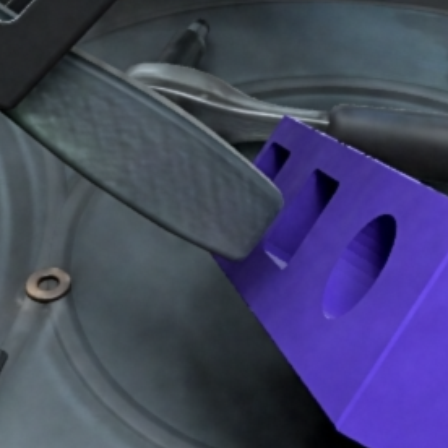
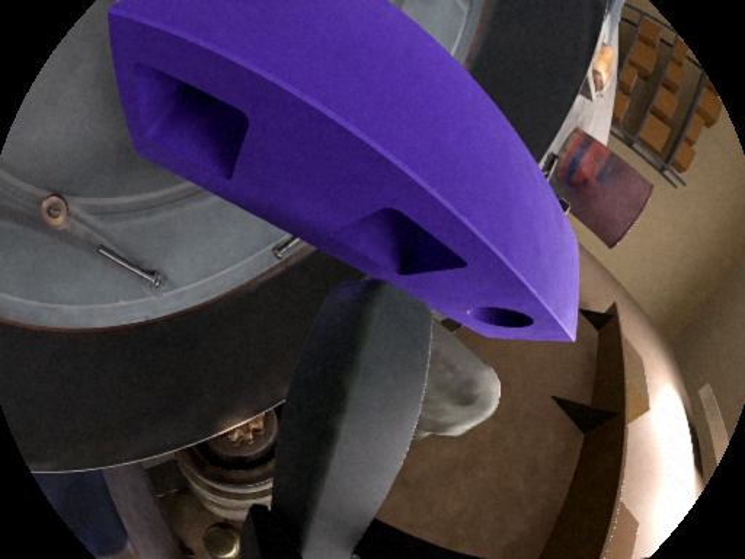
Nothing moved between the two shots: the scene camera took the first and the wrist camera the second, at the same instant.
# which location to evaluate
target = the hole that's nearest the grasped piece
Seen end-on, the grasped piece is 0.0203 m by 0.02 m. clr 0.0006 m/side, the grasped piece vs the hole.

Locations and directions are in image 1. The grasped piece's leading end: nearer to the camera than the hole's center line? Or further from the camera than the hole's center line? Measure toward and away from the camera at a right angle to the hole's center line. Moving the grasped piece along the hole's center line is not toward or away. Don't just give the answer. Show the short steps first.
Image 1: leading end at (261, 226), hole at (300, 216)
Image 2: leading end at (384, 290), hole at (396, 249)
Let g be the gap along the axis, d the offset away from image 1's camera, and s the offset downward in image 1
s ≈ 5.9 mm
In image 1 it looks 5.4 mm out along the axis: 0.96 g + 0.3 d = 5.4
In image 2 it looks -0.1 mm across the axis (right is positive): -0.85 d - 0.53 s = -0.1
Solving: g = 6.7 mm, d = -3.6 mm
Answer: Nearer
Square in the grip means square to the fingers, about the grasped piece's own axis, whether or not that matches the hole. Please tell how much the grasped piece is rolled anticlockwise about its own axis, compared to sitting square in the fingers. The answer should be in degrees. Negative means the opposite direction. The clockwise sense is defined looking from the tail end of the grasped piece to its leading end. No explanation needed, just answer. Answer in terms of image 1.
-3
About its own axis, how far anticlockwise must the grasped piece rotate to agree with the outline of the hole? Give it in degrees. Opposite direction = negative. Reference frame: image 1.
3
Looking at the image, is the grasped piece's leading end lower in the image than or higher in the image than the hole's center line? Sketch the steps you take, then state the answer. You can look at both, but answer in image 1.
Leading end at (261, 226), hole at (300, 216)
Gap along the axis ≈ 6.8 mm
Pushed straight in, it lands at (289, 243)
Its miss has a component of 28.6 px toward the bottom of the picture
Scale that way ≈ 4.82 px/mm
Offset = 28.6 / 4.82 = 5.9 mm
Answer: Lower
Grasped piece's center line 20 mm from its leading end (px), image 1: (180, 173)
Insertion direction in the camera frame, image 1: [0.76, 0.52, 0.40]
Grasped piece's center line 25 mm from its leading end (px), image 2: (351, 405)
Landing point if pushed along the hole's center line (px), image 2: (392, 261)
